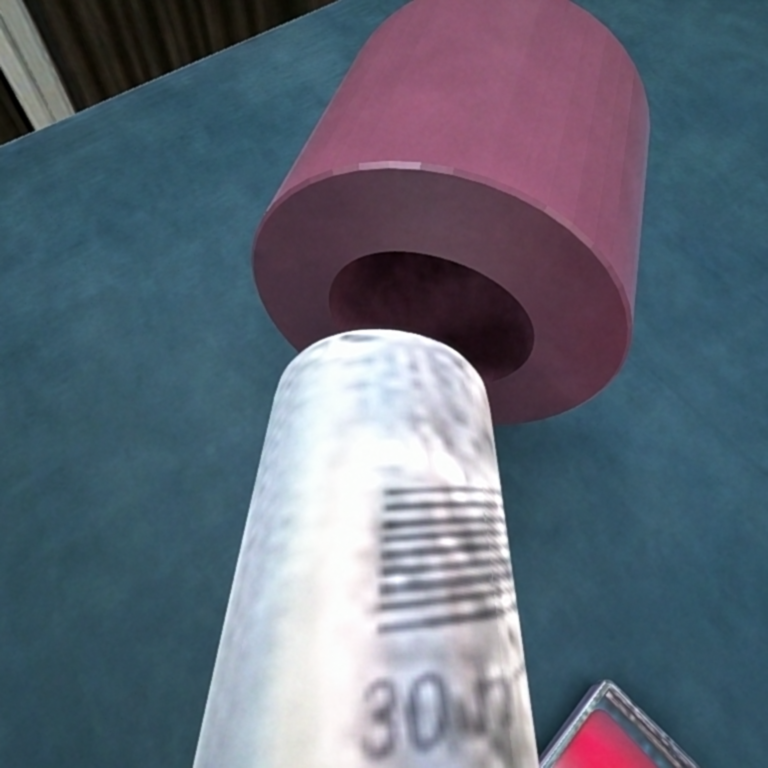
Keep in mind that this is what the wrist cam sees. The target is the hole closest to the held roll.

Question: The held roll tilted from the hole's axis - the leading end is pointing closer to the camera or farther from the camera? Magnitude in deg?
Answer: farther, 11.9 degrees
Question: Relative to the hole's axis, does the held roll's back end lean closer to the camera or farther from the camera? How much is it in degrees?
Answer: closer, 11.9 degrees
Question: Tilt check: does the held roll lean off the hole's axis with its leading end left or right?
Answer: left
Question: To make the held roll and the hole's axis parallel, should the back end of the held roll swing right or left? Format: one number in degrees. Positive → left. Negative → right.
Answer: 13.0
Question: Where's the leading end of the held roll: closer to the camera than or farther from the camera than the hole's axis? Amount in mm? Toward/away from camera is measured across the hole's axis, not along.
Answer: farther, 1.3 mm
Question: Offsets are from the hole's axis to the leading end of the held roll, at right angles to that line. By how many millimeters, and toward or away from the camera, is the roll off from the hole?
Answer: 1.3 mm away from the camera.
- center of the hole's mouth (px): x=427, y=327
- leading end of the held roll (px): x=381, y=397
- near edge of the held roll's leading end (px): x=399, y=324
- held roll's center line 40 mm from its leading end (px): x=371, y=643
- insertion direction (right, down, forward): [0.29, -0.81, 0.50]
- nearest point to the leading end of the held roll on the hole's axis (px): x=403, y=401
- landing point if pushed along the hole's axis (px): x=407, y=325
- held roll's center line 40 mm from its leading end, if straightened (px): x=297, y=641
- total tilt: 17.5 degrees
